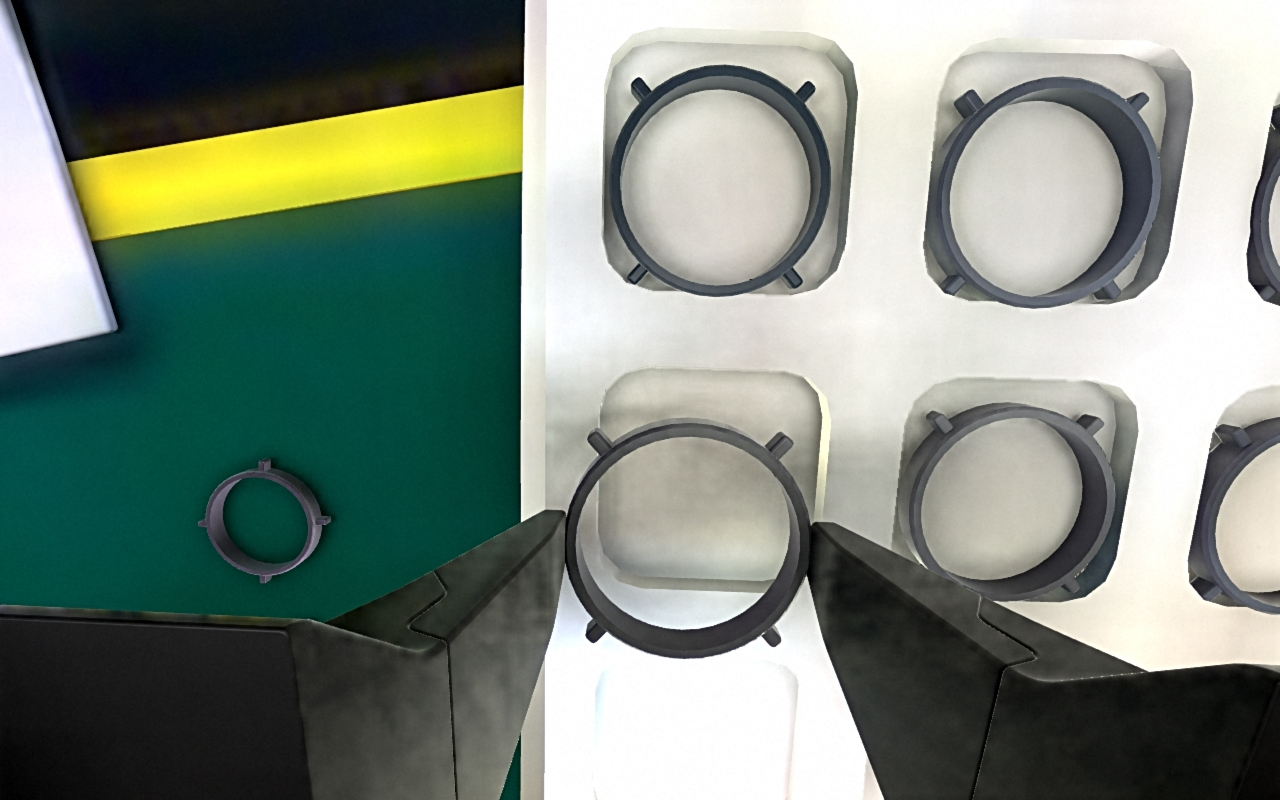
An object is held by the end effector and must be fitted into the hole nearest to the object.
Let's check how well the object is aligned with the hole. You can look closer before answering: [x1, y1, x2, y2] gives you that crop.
[310, 160, 900, 750]
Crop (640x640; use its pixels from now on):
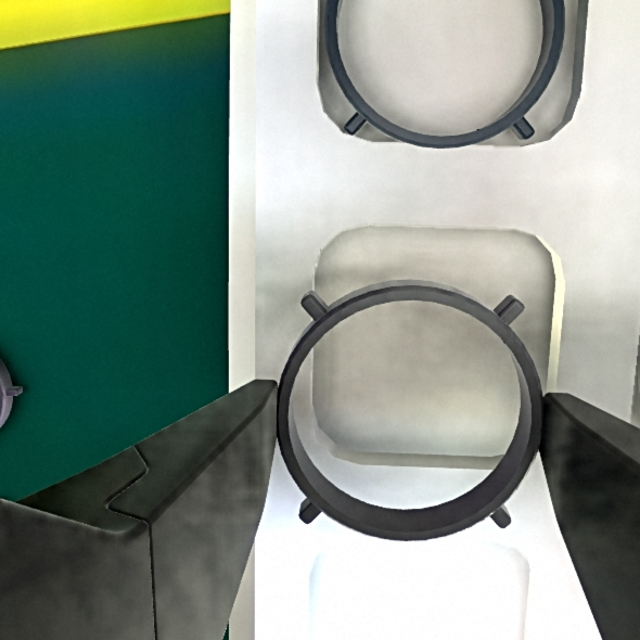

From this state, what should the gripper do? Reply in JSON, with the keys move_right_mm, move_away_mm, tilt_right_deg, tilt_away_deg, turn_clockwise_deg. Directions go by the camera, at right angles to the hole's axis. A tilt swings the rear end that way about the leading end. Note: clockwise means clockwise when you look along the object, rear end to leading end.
{"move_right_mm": 8.1, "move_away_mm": -2.4, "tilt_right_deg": 0, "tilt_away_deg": 0, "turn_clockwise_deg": 0}

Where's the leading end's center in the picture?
(406, 403)

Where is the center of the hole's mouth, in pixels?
(434, 350)

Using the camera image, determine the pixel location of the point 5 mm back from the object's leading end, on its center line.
(408, 413)

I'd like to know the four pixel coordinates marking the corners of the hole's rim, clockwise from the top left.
(313, 220), (570, 229), (549, 472), (307, 463)

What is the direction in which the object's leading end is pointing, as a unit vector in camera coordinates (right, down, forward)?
[0.00, -0.14, 0.99]

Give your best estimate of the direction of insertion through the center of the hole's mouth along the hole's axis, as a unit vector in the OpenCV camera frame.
[0.01, -0.15, 0.99]

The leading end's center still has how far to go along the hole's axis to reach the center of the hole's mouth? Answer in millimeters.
18.0 mm

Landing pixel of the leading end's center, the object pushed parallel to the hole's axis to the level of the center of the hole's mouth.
(400, 371)
